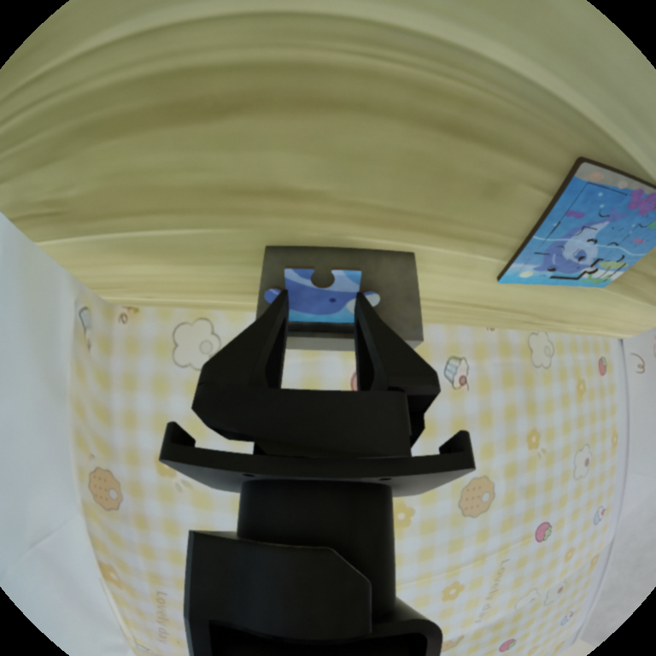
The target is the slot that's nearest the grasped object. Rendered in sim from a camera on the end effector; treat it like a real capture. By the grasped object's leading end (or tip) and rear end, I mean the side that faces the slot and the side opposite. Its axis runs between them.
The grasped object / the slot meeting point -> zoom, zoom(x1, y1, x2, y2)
zoom(210, 210, 410, 410)
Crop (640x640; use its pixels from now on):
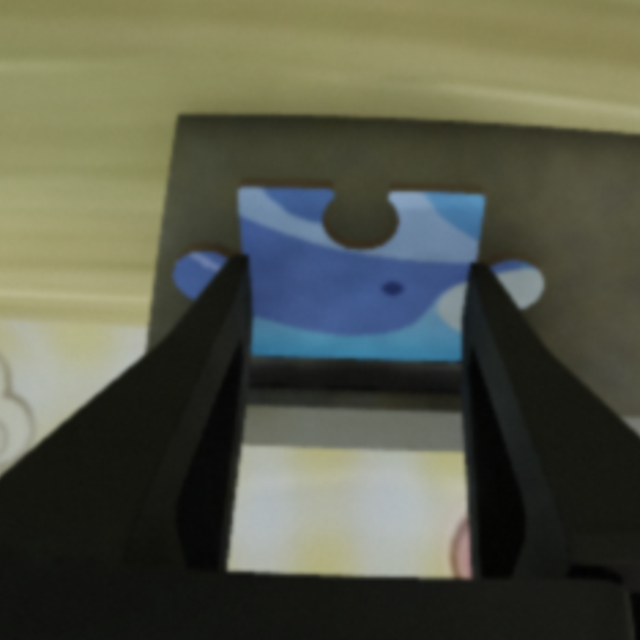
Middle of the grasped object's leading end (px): (356, 353)
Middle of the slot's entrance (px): (373, 376)
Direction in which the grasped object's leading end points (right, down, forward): [-0.04, 0.67, 0.75]
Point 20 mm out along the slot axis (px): (376, 340)
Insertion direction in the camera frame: [-0.03, 0.31, 0.95]
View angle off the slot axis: 18°
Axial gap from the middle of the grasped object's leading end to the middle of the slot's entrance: 7.8 mm
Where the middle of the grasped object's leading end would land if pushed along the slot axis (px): (356, 366)
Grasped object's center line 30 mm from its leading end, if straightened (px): (358, 289)
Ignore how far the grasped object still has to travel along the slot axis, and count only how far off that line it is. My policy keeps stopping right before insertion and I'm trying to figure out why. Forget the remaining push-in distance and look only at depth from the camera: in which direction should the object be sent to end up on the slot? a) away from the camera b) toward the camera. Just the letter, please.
b
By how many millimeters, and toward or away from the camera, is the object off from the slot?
1.7 mm away from the camera.
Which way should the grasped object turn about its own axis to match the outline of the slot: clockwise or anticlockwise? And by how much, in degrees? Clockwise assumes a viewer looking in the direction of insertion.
0°
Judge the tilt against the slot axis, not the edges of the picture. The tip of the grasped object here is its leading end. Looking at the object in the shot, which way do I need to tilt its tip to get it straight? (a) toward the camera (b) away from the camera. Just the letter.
b
